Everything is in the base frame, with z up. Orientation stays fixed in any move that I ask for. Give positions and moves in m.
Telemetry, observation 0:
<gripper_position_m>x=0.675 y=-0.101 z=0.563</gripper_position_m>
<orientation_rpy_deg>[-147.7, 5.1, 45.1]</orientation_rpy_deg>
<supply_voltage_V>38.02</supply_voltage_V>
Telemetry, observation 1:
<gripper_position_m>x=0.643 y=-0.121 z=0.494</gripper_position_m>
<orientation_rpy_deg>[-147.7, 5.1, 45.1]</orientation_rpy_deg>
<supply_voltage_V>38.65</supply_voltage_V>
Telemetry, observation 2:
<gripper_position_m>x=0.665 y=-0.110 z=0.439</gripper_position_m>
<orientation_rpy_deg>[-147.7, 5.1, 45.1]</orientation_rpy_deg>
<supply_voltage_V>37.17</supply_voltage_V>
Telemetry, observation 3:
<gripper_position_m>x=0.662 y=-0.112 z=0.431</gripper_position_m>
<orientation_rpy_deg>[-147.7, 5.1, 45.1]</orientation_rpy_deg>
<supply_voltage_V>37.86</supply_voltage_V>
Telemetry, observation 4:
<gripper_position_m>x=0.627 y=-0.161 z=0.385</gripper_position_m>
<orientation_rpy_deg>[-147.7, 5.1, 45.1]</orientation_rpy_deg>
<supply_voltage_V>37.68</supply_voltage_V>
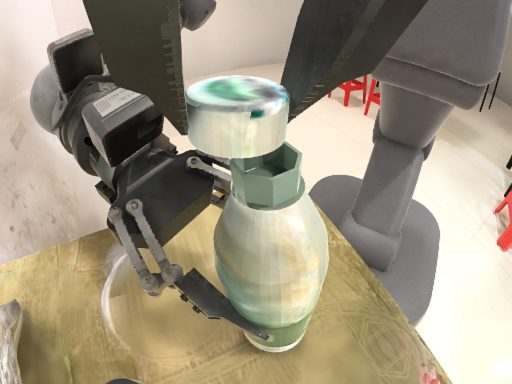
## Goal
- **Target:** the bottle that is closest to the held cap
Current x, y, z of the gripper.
x=0.627 y=-0.161 z=0.385

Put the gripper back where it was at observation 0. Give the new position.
x=0.675 y=-0.101 z=0.563
